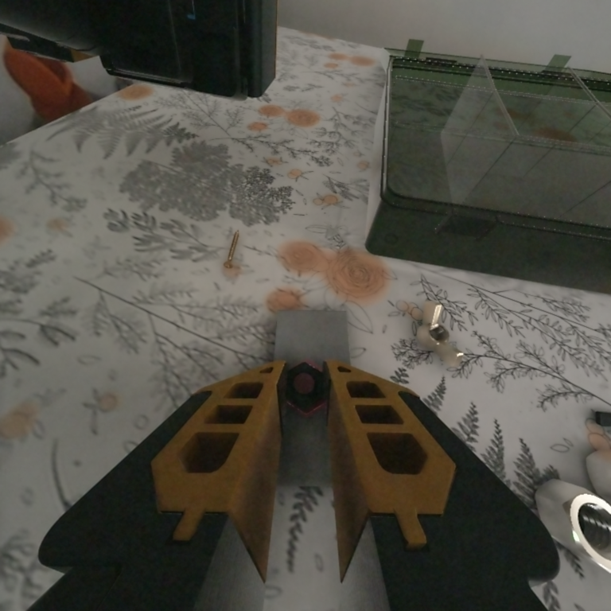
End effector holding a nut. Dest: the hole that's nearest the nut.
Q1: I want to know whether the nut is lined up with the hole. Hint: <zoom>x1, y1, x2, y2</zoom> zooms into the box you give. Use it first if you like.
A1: <zoom>260, 350, 360, 450</zoom>
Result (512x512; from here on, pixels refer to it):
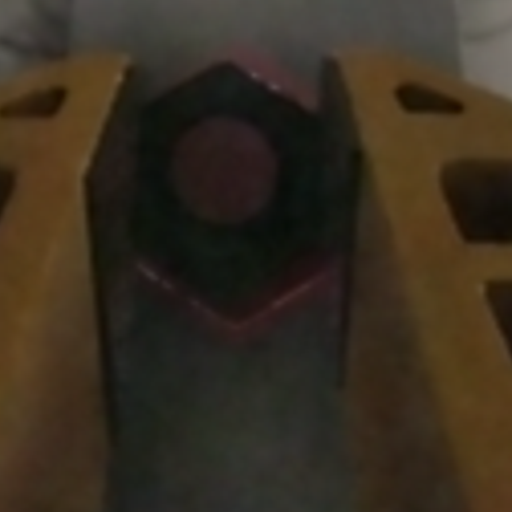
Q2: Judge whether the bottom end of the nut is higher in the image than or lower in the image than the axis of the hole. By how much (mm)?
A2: higher, 1.8 mm
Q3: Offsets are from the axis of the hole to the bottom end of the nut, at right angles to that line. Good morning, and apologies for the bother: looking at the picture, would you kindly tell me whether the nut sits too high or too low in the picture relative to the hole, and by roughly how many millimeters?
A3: Too high, by 1.8 mm
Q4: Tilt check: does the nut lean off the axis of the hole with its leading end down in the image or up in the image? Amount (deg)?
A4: up, 10°
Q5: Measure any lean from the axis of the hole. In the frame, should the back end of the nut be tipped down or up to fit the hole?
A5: up
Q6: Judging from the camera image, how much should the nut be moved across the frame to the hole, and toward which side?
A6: 1.4 mm toward the right
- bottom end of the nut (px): [225, 166]
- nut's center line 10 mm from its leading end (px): [222, 178]
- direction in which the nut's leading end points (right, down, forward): [0.01, 0.26, 0.96]
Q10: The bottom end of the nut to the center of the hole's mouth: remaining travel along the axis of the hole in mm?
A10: Unclear when looking along the axis: probably 0 to 8 mm. A look from the side would settle it.
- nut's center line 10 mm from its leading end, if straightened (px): [227, 157]
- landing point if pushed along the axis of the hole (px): [224, 170]
